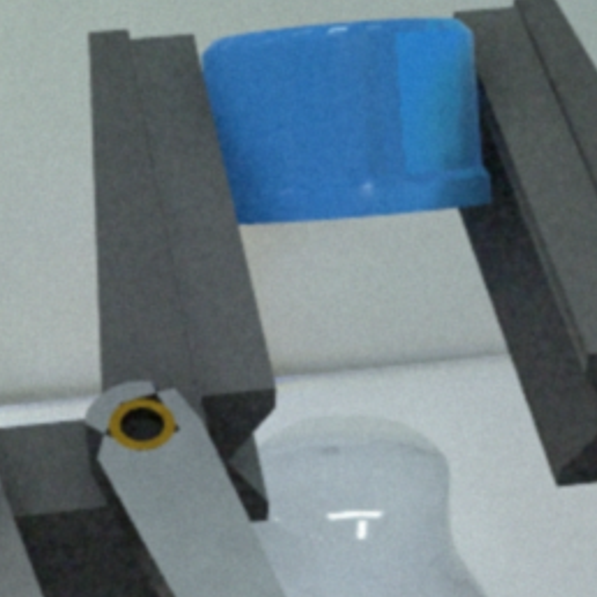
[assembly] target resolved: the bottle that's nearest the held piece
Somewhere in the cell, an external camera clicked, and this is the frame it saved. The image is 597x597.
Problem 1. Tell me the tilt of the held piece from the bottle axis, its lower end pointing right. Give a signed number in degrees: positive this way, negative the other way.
+4
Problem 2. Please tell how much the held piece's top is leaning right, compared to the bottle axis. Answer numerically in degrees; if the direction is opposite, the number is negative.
-4
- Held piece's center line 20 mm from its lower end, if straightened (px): x=347, y=53
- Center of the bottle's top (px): x=347, y=473
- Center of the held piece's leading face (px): x=348, y=213
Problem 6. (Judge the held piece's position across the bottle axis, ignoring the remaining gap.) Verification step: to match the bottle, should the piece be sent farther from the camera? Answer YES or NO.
YES
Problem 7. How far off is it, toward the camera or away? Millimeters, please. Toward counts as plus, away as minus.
+1.6 mm
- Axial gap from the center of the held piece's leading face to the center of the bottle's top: 38.8 mm
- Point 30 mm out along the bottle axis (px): x=345, y=271
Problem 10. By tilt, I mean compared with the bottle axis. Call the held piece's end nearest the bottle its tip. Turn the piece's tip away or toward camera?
away
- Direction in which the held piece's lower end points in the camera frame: [0.08, 0.99, 0.08]
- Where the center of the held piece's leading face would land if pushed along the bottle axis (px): x=351, y=481
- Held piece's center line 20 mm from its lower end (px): x=335, y=38
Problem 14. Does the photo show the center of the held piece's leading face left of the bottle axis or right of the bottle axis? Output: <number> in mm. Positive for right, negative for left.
+0.4
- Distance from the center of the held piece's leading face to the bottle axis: 1.6 mm
